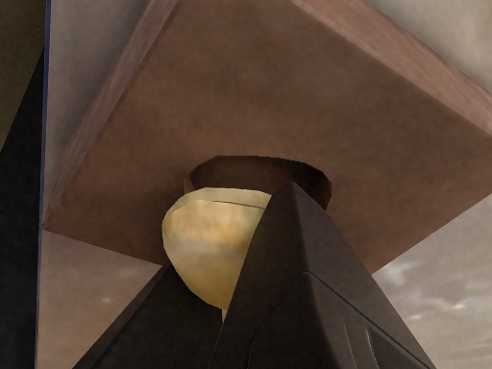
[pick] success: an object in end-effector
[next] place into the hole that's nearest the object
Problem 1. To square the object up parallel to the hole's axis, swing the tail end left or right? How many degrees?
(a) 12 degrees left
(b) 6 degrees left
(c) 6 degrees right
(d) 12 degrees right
c
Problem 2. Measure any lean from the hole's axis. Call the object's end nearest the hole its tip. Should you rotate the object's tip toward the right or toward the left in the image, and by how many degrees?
Toward the left, 6°
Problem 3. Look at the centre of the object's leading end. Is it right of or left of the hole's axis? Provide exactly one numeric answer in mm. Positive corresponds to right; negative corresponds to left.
-3.8
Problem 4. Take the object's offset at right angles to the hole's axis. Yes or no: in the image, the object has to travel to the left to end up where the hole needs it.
No
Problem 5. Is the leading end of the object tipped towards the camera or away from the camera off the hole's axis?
away
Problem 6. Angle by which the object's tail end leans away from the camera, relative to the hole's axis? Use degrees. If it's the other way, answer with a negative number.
-7
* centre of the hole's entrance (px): (255, 201)
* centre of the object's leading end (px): (237, 231)
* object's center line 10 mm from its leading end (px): (235, 272)
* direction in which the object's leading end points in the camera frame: [0.04, -0.64, 0.76]
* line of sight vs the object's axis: 46 degrees
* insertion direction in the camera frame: [-0.07, -0.73, 0.68]
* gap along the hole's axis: 6.6 mm
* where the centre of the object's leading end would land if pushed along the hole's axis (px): (235, 204)
